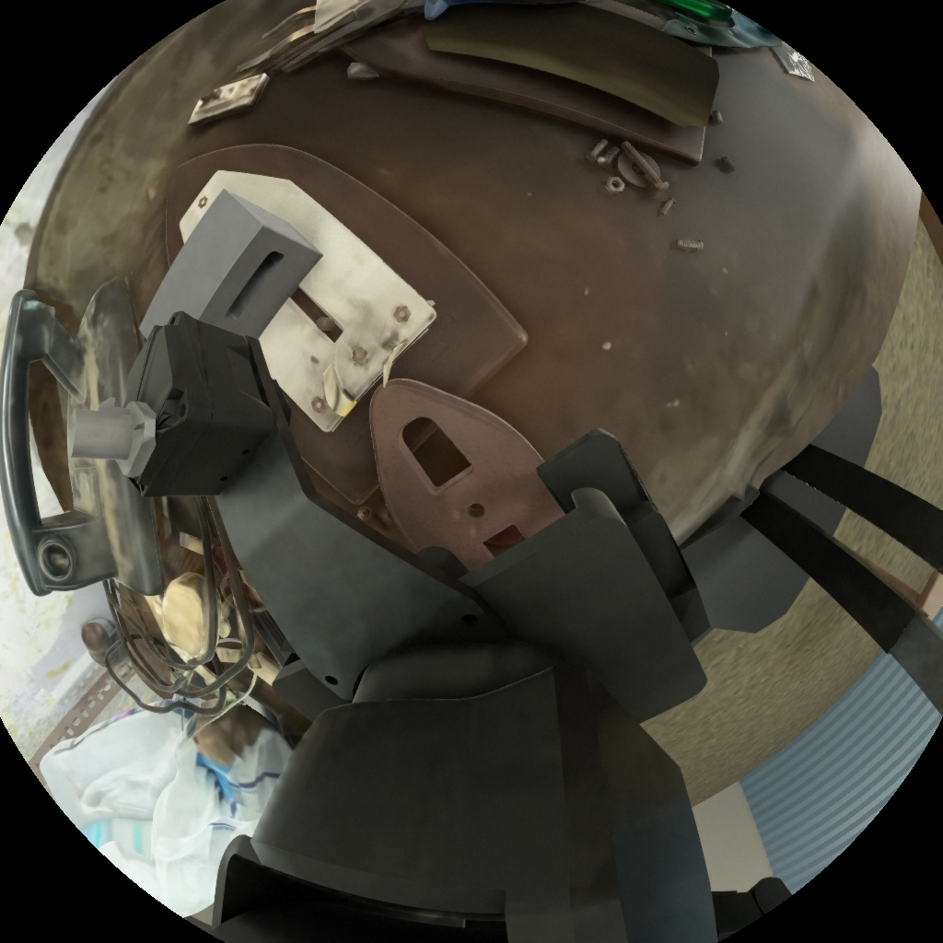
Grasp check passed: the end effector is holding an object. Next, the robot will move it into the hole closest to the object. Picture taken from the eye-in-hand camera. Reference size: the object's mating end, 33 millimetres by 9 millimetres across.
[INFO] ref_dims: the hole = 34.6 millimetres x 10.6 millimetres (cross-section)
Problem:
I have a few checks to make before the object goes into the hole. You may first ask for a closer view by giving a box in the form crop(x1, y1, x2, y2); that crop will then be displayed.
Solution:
crop(110, 130, 610, 630)
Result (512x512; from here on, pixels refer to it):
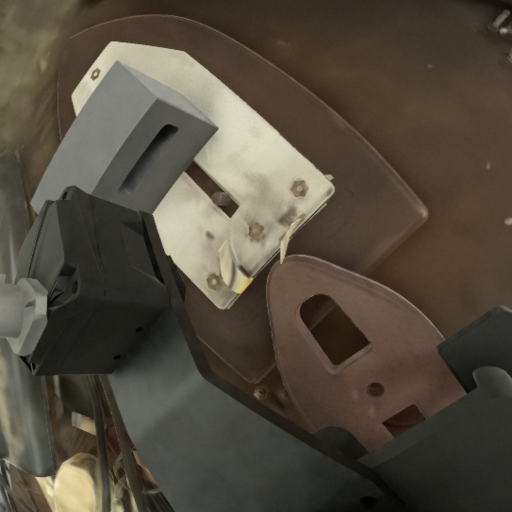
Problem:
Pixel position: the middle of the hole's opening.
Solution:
x=146, y=160
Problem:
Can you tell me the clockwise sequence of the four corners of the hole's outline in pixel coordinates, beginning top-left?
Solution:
x=166, y=122, x=179, y=128, x=130, y=194, x=115, y=193
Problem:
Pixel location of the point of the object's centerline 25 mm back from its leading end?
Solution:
x=314, y=308
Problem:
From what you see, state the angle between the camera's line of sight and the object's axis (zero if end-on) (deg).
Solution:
86
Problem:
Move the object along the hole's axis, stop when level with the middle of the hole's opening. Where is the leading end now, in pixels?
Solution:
x=178, y=159
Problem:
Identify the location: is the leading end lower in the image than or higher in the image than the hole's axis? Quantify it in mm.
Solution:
10 mm higher
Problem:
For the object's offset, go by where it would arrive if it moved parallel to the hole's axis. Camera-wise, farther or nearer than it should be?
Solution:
Farther
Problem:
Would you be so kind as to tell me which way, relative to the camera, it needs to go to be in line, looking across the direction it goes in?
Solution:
Toward the camera
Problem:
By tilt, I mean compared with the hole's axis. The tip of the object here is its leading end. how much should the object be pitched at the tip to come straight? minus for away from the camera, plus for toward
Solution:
-4°
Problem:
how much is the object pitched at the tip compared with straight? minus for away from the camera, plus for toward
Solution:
+4°
